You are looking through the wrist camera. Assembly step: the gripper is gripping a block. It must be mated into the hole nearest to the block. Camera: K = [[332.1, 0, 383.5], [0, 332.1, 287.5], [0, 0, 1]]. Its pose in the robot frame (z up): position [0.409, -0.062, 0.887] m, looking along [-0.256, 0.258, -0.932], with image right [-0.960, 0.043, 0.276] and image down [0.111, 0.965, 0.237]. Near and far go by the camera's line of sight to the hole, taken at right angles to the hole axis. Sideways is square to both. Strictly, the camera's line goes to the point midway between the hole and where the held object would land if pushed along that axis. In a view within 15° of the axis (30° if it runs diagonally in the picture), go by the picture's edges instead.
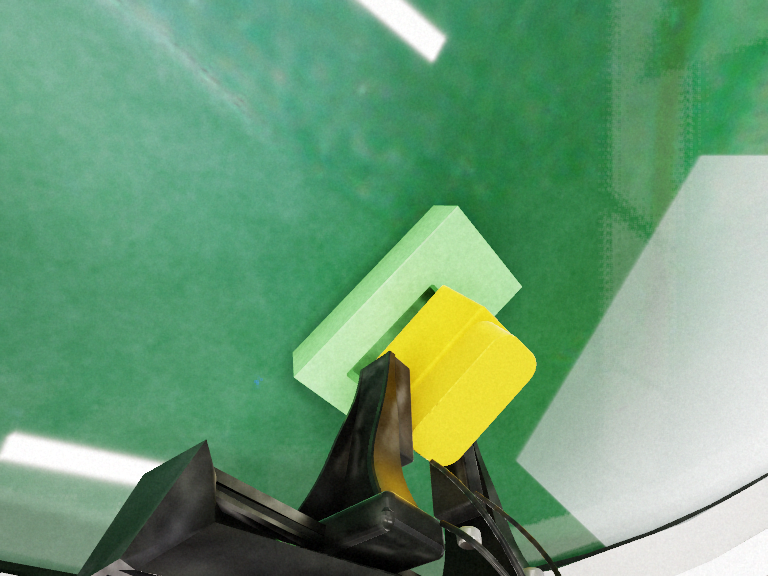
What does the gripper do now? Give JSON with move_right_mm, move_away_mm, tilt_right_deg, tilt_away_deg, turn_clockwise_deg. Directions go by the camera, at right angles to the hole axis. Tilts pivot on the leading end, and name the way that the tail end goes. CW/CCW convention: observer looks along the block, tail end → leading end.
{"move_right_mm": -5.9, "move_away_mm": 0.3, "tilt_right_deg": 1, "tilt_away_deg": 0, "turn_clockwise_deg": 2}
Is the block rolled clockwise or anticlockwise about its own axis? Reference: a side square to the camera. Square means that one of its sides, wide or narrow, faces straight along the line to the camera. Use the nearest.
Anticlockwise
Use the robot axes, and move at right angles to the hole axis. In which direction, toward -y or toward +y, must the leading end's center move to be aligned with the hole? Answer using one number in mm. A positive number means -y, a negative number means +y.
-4
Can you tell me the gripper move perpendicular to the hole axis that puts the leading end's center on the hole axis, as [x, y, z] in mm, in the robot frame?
[4.5, 3.8, 0.0]
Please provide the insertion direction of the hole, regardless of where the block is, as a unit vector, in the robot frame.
[0.00, 0.00, -1.00]
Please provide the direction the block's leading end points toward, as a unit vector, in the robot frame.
[-0.01, -0.01, -1.00]
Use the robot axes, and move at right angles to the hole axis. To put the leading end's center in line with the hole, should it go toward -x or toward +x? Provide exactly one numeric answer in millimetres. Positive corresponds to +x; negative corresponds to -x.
5
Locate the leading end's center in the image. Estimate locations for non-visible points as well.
(422, 345)
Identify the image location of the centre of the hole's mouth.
(410, 348)
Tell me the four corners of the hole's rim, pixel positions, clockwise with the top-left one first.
(432, 283), (470, 323), (389, 409), (345, 374)
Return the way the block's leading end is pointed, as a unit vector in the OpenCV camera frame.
[-0.27, -0.25, 0.93]
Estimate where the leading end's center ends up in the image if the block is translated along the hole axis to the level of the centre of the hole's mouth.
(417, 340)
